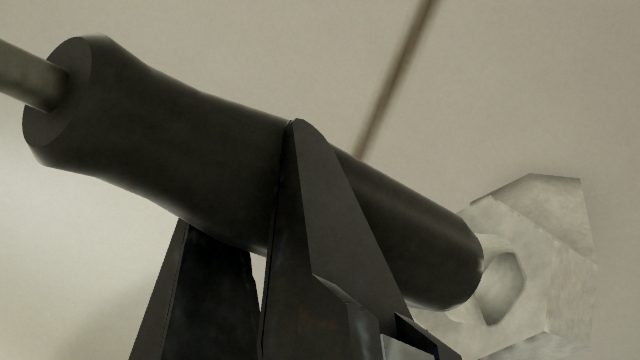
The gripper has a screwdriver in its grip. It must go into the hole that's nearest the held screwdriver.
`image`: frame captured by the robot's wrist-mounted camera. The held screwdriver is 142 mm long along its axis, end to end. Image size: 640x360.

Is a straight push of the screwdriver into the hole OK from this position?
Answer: No. Swing the screwdriver's back end 6 degrees nearer to the camera, pivoting on its leading end. Shift the screwdriver 5.6 mm further from the camera. Then guide it straight in.

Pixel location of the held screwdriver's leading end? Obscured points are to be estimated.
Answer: (447, 268)

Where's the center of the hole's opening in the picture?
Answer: (477, 278)

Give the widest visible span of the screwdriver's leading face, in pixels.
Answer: 91 px

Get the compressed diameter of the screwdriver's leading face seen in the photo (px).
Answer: 76 px

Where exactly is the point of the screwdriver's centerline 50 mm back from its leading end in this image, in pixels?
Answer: (251, 179)

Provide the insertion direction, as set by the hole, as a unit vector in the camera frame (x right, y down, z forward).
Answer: [0.58, 0.27, 0.77]

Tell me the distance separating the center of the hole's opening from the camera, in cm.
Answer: 16.5 cm

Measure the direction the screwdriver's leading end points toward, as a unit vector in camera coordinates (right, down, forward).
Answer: [0.65, 0.32, 0.69]

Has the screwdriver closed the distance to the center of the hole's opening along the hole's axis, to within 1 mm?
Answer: no

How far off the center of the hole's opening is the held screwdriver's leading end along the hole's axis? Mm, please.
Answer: 23.7 mm

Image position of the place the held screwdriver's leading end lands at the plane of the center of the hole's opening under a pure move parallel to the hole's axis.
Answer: (500, 289)

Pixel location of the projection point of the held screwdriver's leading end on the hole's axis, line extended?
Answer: (423, 256)
